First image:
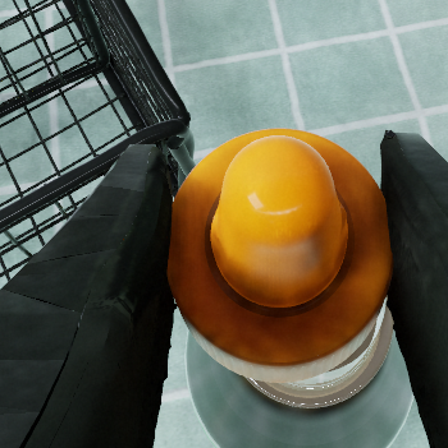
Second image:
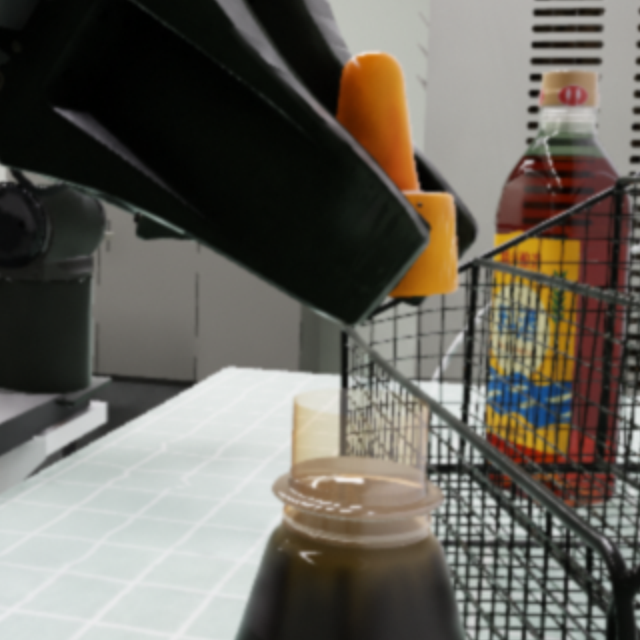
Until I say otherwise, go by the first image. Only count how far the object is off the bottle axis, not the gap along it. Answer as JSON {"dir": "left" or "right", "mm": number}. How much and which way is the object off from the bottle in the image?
{"dir": "left", "mm": 5.4}
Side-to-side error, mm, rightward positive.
-5.4 mm
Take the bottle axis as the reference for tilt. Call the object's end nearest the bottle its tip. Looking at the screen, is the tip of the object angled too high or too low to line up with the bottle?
Too high
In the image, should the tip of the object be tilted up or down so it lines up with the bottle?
down
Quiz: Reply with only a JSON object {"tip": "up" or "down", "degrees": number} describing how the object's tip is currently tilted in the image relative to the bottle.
{"tip": "up", "degrees": 2.9}
